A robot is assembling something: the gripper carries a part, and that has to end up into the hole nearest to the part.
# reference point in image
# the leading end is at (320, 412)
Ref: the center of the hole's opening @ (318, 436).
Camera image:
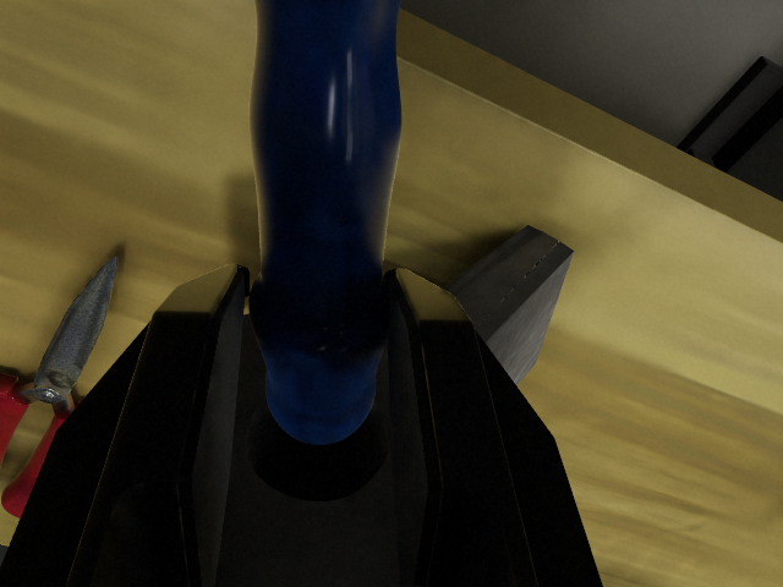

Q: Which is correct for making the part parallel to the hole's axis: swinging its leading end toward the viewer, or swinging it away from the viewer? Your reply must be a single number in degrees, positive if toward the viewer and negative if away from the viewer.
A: -1
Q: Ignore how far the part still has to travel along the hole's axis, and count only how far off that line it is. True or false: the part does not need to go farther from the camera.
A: False
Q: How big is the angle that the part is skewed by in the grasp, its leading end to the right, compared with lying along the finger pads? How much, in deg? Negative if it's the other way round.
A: 1
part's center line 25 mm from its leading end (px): (322, 315)
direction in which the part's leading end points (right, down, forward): [-0.08, 0.71, 0.70]
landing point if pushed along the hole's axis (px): (319, 451)
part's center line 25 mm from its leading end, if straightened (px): (322, 316)
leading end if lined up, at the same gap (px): (318, 396)
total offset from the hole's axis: 3.4 mm
